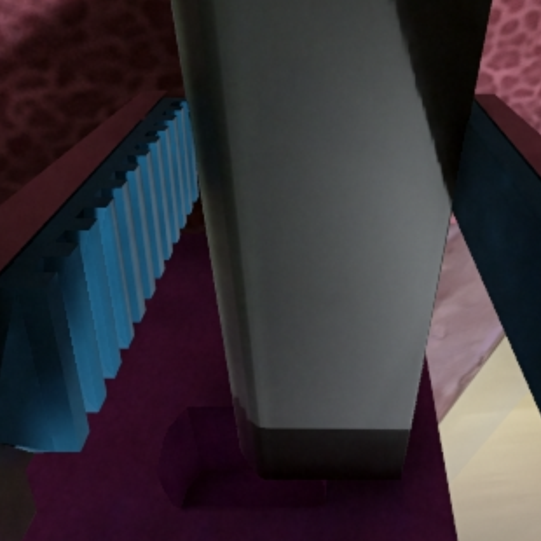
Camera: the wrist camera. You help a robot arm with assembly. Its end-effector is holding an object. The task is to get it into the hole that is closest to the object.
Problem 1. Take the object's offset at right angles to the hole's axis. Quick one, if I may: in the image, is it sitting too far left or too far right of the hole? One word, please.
right
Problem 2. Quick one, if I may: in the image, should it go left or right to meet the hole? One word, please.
left
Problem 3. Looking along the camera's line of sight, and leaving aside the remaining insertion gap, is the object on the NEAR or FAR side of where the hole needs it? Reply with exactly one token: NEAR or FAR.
FAR
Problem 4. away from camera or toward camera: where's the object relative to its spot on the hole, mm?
away from camera, 2.3 mm
